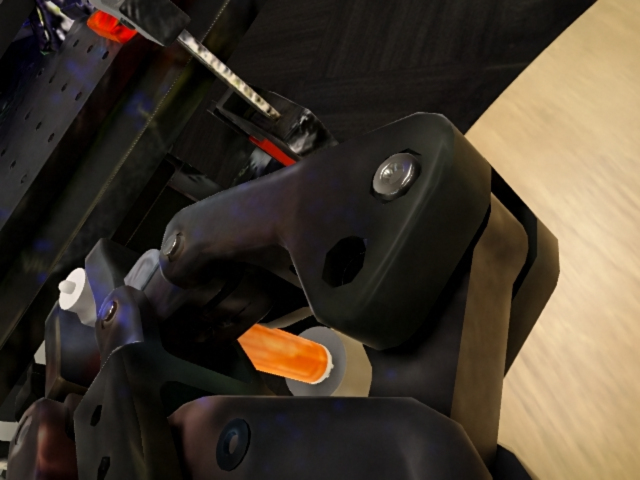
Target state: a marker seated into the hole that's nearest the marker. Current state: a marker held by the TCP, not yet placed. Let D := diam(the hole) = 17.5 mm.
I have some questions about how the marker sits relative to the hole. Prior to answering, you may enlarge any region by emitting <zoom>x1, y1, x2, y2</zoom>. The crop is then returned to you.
<zoom>210, 300, 380, 470</zoom>
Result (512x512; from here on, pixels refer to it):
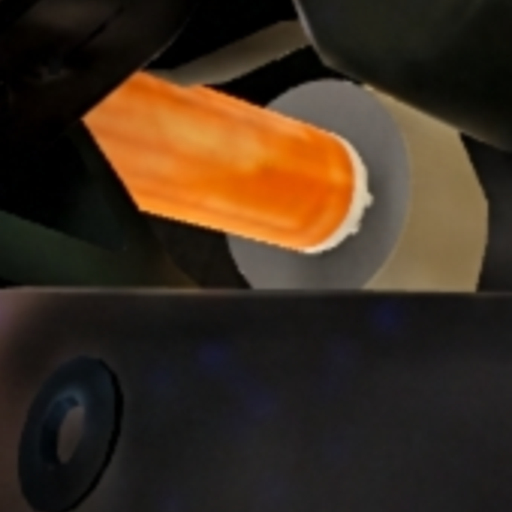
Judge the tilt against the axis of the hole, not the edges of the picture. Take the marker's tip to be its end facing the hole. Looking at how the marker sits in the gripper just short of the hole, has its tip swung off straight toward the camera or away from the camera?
Its tip has swung 2° toward the camera.
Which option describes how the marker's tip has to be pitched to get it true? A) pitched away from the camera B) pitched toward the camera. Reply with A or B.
A
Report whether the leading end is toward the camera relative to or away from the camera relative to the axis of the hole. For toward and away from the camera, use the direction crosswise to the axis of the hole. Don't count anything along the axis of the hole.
toward
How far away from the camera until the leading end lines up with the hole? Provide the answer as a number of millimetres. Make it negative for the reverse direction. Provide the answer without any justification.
+5.5
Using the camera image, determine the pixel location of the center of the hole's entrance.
(313, 191)
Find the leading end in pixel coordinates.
(337, 198)
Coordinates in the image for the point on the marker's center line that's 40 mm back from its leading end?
(142, 137)
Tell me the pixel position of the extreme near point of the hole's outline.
(362, 207)
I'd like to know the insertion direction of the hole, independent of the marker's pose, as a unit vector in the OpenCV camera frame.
[0.55, 0.37, 0.75]
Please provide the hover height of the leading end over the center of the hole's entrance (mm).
1.6 mm
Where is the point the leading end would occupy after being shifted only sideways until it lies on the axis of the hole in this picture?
(306, 189)
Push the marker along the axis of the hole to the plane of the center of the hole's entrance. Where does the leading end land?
(344, 200)
